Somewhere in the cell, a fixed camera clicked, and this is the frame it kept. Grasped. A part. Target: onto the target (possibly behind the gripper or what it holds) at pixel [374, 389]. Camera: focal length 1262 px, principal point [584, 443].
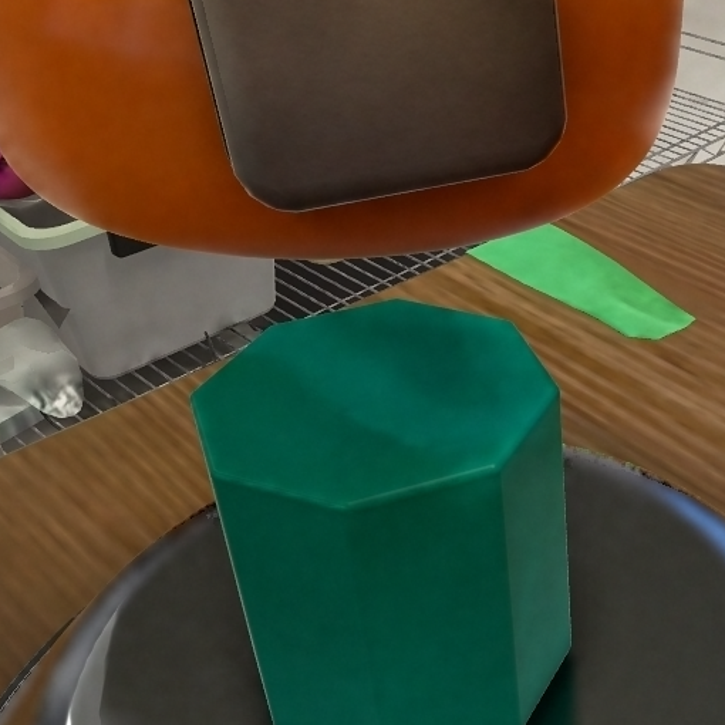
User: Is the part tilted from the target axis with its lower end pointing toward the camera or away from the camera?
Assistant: Toward
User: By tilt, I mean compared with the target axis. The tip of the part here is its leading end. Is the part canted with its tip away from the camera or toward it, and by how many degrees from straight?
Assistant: Tip toward the camera, 5°
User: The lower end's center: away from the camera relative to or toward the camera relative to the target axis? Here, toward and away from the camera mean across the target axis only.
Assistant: Toward
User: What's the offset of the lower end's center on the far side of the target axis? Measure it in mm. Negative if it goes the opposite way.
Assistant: -4.3
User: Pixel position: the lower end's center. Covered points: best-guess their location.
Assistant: [354, 156]
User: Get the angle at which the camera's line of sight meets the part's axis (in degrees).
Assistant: 72°
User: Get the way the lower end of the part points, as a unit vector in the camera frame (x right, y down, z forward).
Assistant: [0.01, 0.86, 0.52]
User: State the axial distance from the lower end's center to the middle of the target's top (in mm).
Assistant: 28.4 mm
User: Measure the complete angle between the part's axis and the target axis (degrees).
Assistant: 5°
